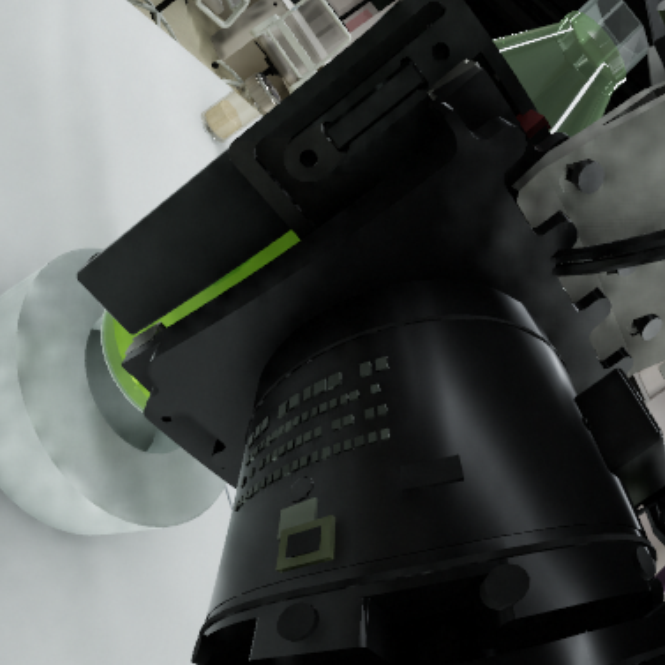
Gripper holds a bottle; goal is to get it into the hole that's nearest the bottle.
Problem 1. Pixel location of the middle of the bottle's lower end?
[157, 357]

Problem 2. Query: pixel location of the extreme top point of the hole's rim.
[114, 310]

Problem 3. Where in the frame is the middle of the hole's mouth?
[145, 379]

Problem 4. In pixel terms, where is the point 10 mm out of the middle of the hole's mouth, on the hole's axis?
[163, 372]

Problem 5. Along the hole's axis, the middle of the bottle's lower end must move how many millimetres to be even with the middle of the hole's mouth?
11.4 mm

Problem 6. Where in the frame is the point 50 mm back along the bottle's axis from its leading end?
[252, 303]

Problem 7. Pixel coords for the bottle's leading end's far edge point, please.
[195, 341]

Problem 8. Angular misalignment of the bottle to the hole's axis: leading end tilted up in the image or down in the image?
down

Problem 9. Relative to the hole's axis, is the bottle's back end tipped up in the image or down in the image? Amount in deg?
up, 3°

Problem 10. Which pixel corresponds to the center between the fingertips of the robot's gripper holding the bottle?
[288, 254]

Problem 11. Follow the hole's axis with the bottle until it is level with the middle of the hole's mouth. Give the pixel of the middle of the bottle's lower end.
[137, 366]

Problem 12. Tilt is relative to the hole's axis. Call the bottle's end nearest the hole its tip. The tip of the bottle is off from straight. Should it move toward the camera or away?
toward

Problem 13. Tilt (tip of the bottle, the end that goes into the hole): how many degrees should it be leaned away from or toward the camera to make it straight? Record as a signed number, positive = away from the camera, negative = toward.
-2°

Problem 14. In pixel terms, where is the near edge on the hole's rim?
[94, 401]
